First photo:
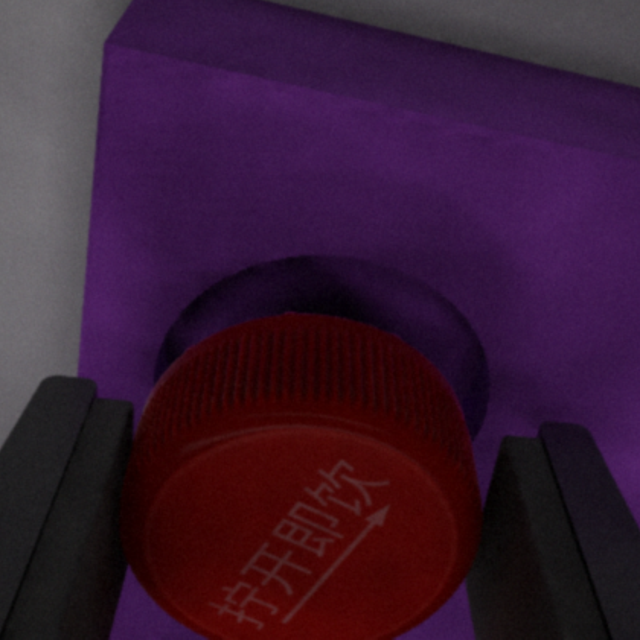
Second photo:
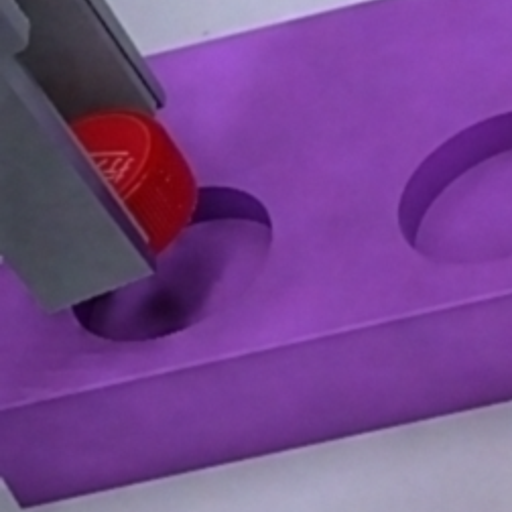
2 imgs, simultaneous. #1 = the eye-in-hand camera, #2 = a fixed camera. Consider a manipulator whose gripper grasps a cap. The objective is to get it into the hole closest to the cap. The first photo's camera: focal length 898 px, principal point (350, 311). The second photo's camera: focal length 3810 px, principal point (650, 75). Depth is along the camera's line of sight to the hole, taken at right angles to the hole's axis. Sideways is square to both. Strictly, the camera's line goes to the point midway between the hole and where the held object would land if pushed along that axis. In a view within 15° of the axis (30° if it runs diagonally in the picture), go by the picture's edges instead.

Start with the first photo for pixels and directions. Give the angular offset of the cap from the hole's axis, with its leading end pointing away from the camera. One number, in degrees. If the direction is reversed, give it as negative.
3

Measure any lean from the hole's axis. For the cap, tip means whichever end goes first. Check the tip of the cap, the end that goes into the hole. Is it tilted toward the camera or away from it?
Away from it

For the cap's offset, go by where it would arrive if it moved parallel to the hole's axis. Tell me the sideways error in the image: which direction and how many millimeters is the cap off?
Left, 2 mm

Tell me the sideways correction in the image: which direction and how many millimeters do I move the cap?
Right, 2 mm

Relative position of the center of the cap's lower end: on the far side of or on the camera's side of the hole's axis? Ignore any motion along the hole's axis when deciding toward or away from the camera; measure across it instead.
camera's side

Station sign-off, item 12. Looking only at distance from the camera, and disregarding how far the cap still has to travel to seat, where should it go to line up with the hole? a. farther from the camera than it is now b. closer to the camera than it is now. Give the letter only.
a
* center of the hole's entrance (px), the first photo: (322, 398)
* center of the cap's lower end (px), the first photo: (304, 448)
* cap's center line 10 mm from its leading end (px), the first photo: (302, 527)
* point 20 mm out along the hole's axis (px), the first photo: (319, 546)
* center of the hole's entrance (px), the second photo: (171, 262)
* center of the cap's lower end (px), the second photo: (115, 224)
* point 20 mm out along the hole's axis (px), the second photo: (121, 174)
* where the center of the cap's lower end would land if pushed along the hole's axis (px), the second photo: (146, 277)
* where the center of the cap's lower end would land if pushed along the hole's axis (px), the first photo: (308, 365)
